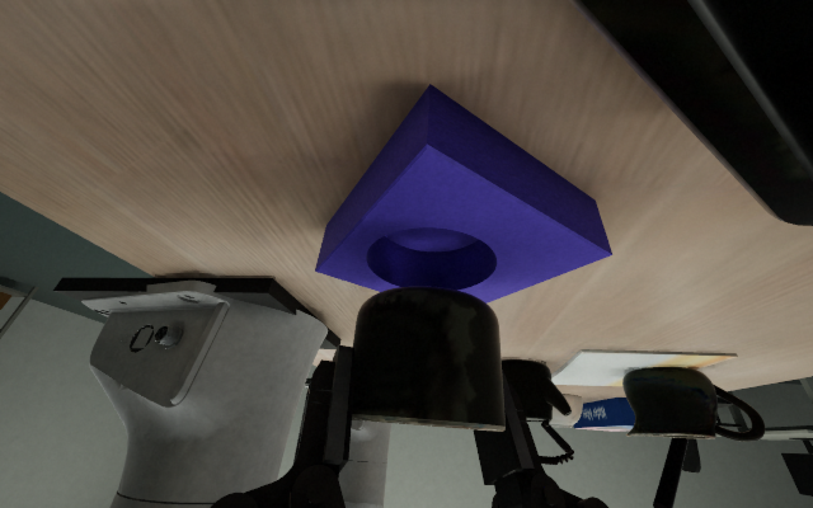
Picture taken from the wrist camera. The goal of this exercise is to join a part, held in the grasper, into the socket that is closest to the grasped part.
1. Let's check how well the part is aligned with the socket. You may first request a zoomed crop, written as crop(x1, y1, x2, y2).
crop(240, 130, 580, 470)
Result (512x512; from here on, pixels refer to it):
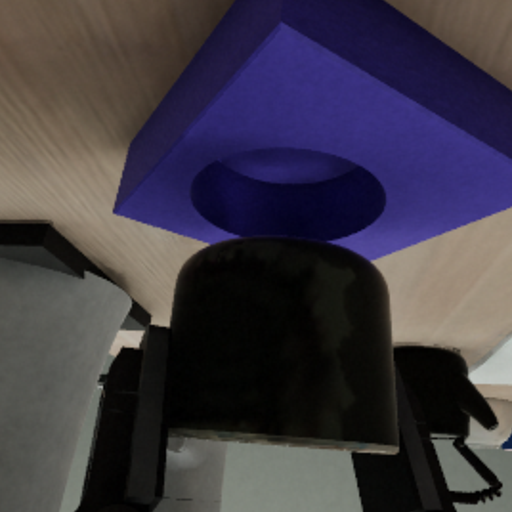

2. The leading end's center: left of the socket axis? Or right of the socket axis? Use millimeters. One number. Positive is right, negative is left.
-1

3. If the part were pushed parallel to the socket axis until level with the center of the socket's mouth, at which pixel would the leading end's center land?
(284,197)

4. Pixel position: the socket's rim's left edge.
(190,200)

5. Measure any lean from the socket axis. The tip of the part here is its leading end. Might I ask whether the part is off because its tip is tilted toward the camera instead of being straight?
Yes

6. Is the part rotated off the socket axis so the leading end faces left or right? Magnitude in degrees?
0°

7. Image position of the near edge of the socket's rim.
(288,147)

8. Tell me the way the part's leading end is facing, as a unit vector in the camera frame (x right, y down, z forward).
[0.07, -0.87, 0.48]

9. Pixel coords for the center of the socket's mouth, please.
(286,204)

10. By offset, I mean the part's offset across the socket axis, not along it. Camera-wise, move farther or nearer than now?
Farther

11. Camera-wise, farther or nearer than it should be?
Nearer

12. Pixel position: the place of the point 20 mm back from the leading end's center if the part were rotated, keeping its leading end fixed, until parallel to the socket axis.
(279,340)

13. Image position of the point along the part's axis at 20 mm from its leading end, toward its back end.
(279,341)
